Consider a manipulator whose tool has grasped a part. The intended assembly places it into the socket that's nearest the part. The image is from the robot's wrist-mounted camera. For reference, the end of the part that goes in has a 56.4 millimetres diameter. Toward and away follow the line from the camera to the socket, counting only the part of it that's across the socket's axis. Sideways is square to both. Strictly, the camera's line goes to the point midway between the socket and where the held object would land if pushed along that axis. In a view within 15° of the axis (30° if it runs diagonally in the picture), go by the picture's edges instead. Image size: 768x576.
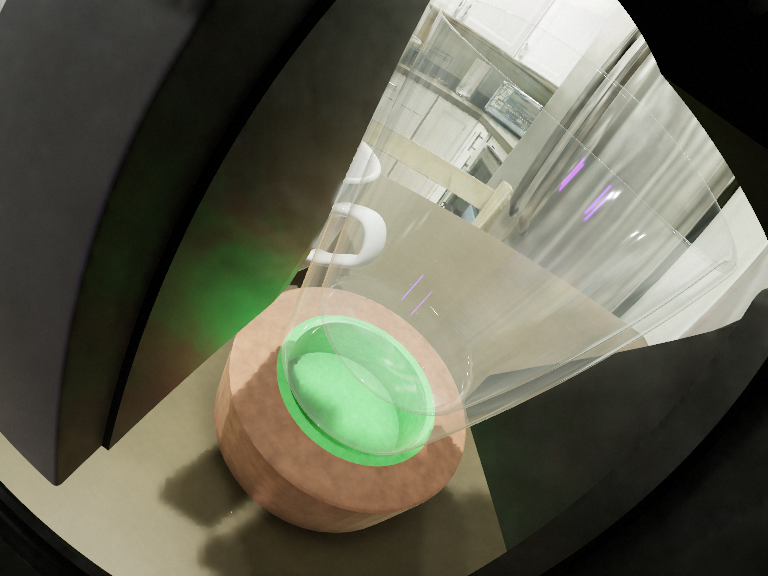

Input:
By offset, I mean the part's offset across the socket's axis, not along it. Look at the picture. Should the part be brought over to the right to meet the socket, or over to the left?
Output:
right
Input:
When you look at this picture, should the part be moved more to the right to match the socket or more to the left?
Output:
right
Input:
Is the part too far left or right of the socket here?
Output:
left
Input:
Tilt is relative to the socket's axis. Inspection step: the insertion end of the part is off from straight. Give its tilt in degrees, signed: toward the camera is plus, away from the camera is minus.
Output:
4°
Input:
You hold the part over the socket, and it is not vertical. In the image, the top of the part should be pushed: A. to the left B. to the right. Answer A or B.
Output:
A
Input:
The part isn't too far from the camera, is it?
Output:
No, it isn't.
